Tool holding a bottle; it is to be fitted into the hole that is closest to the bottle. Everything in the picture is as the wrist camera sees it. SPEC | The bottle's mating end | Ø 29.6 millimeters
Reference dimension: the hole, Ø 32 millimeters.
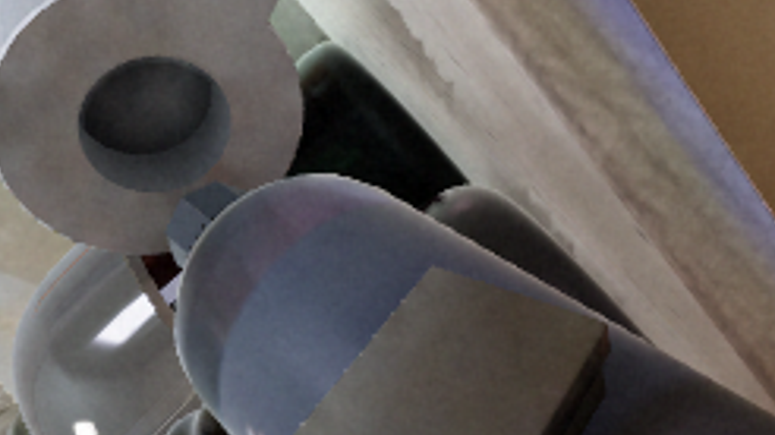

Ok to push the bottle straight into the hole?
Not yet. Swing the bottle's tail end 16° left, pivoting on its leading end. Shift the bottle 2 mm left and 16 mm towards the camera. Then guide it straight in.
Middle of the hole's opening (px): (157, 127)
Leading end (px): (211, 226)
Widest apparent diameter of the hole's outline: 154 px
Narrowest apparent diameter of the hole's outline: 136 px
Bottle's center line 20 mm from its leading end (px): (261, 267)
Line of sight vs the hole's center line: 27°
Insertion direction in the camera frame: [-0.42, -0.54, 0.73]
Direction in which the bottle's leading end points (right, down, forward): [-0.65, -0.41, 0.64]
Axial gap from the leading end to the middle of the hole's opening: 19 mm
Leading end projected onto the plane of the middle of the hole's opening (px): (192, 182)
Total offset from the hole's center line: 16 mm
